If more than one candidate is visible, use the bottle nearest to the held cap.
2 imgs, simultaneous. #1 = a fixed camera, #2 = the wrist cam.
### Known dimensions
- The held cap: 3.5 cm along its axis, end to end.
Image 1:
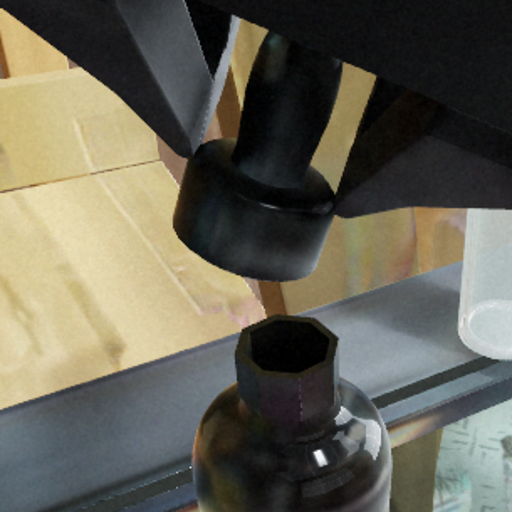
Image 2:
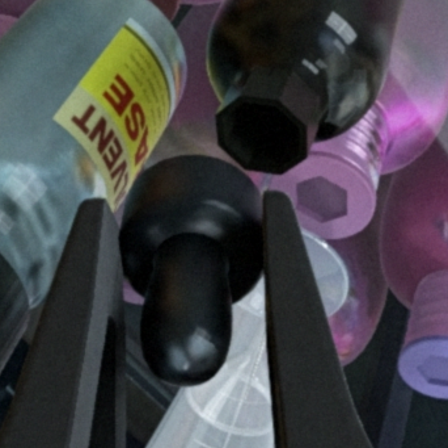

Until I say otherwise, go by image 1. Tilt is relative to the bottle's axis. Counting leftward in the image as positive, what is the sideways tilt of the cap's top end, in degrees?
-18.6°

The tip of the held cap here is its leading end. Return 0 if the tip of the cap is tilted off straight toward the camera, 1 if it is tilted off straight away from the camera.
0

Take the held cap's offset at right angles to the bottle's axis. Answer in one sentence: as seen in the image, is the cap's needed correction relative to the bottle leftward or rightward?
Its needed correction is rightward.

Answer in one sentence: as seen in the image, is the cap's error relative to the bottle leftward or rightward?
Its error is leftward.

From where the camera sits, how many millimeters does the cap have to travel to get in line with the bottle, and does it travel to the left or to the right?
5.3 mm, to the right
